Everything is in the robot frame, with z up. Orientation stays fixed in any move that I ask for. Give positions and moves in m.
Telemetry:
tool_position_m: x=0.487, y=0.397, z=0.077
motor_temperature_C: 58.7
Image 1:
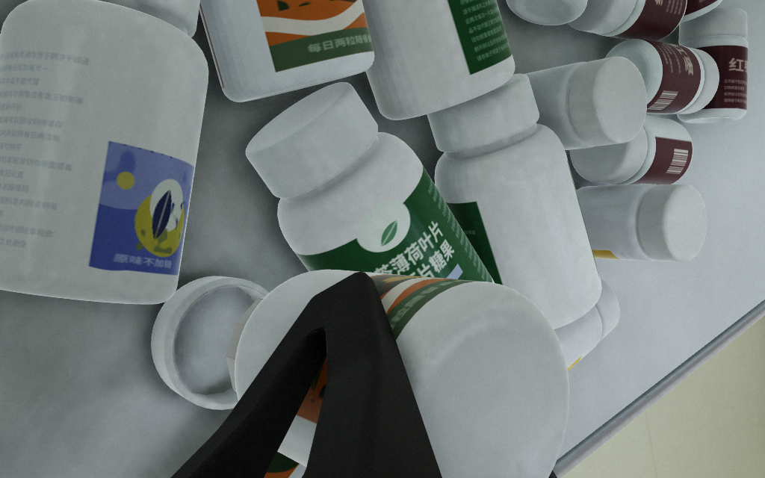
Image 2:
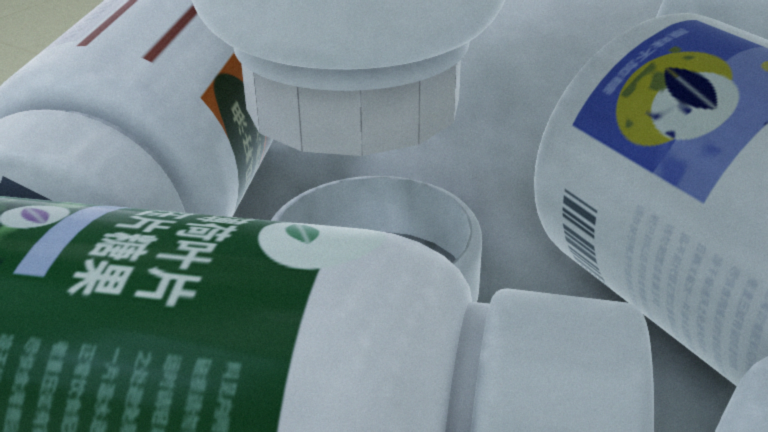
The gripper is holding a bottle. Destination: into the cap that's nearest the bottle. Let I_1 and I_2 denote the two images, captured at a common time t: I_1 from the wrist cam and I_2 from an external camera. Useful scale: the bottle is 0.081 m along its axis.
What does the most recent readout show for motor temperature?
58.7 C

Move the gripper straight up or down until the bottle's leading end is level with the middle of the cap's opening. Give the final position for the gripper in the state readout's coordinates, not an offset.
x=0.487, y=0.397, z=0.050

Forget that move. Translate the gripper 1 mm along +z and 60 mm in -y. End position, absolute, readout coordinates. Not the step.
x=0.487, y=0.337, z=0.078
